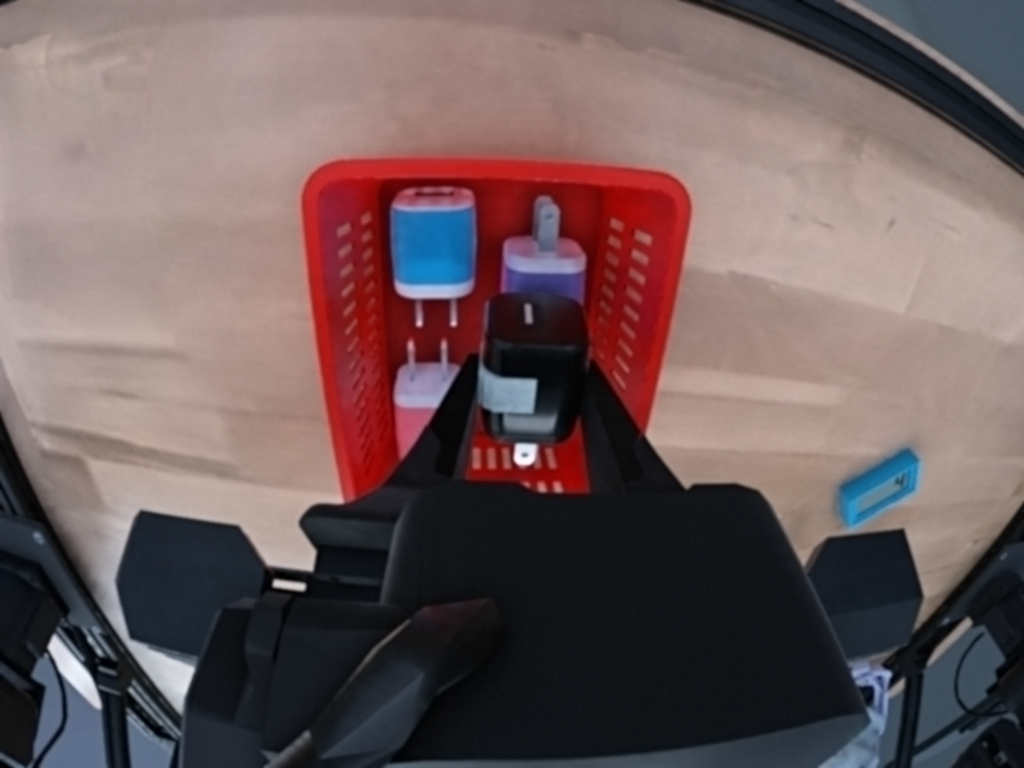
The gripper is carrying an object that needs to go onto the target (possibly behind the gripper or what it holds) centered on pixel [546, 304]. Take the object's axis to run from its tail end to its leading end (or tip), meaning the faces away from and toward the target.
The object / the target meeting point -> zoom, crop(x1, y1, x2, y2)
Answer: crop(390, 200, 650, 460)
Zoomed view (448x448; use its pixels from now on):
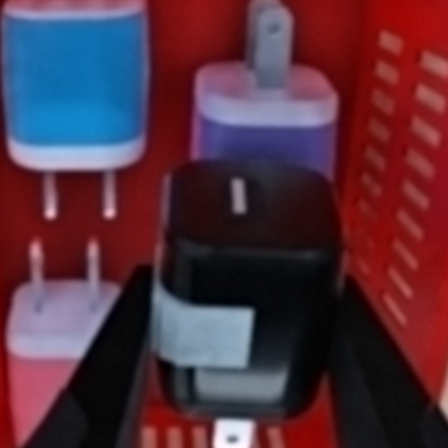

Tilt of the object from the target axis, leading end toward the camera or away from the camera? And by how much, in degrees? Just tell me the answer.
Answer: Toward, 4 deg

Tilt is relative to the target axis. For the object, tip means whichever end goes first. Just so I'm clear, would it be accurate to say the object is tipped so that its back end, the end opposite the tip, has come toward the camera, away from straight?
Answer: No

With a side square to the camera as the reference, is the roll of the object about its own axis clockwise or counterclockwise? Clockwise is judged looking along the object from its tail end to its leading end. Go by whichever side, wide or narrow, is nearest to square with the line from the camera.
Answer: Clockwise

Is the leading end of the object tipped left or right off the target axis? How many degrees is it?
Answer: Right, 5 deg

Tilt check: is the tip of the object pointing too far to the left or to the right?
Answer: right

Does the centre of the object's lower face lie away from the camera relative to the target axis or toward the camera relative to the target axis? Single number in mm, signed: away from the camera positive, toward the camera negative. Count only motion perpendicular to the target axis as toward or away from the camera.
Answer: 8.0

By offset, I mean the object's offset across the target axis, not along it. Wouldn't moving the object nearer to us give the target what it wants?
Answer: Yes

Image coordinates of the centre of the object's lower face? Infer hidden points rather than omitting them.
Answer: (241, 241)

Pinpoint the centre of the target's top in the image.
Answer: (269, 180)

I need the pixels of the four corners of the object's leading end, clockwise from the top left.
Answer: (184, 153), (314, 160), (291, 319), (175, 314)

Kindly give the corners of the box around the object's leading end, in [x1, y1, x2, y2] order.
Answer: [175, 153, 314, 319]

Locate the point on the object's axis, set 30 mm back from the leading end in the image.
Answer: (247, 337)

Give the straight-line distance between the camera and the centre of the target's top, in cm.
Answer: 18.0 cm

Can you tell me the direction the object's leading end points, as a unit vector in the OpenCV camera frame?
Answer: [-0.01, -0.61, 0.79]

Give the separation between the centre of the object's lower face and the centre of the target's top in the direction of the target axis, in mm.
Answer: 6.5 mm

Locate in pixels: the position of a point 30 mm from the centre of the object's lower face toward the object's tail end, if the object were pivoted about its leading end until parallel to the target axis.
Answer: (259, 324)

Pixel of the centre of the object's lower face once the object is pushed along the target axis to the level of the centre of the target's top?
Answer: (237, 226)
